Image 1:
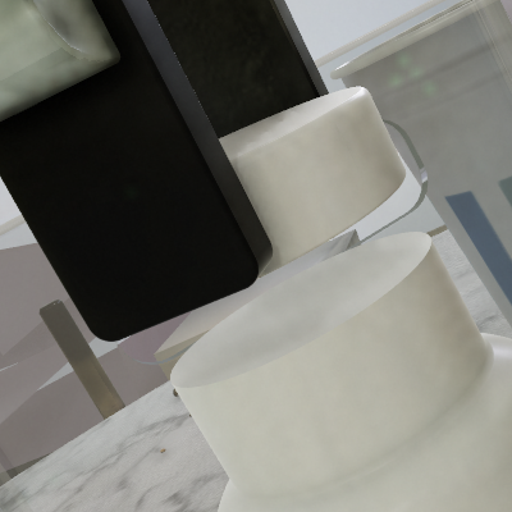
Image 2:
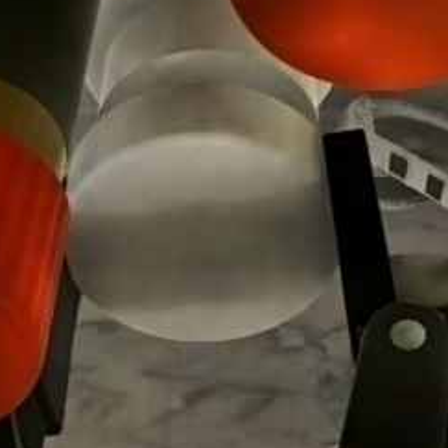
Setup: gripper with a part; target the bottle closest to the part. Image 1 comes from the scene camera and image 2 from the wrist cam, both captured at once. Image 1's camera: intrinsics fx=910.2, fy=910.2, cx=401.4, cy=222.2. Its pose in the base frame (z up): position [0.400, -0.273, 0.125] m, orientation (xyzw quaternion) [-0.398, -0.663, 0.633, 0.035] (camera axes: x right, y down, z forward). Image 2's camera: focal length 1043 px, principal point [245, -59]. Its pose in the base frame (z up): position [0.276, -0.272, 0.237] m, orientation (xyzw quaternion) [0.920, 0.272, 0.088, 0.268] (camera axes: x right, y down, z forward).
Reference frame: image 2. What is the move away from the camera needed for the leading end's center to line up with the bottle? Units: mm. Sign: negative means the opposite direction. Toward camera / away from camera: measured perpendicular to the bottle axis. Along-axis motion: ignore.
-2.4
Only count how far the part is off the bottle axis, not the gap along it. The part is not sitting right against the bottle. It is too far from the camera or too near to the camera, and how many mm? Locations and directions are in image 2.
Too far from the camera, by 2.4 mm.
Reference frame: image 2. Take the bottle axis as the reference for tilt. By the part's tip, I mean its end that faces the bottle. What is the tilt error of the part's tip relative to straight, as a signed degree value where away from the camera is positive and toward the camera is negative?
+3.9°
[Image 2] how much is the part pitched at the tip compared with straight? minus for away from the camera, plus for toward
-3.9°
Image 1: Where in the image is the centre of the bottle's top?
[301, 302]
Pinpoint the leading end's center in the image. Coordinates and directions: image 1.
[253, 243]
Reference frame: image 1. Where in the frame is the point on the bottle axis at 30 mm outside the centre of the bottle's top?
[193, 110]
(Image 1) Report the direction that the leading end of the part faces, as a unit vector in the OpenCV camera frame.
[0.40, 0.89, 0.22]
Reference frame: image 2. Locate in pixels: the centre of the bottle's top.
[208, 137]
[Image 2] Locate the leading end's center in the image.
[203, 188]
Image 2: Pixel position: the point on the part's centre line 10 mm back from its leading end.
[202, 230]
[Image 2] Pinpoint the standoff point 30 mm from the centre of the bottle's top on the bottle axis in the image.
[205, 270]
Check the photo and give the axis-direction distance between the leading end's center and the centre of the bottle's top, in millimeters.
10.3 mm
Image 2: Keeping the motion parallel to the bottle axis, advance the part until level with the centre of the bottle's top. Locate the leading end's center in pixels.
[204, 147]
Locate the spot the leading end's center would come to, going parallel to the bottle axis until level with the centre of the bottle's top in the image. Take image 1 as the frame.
[289, 306]
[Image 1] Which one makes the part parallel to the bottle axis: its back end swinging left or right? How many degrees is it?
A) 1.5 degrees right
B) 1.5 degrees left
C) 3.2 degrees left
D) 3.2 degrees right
C
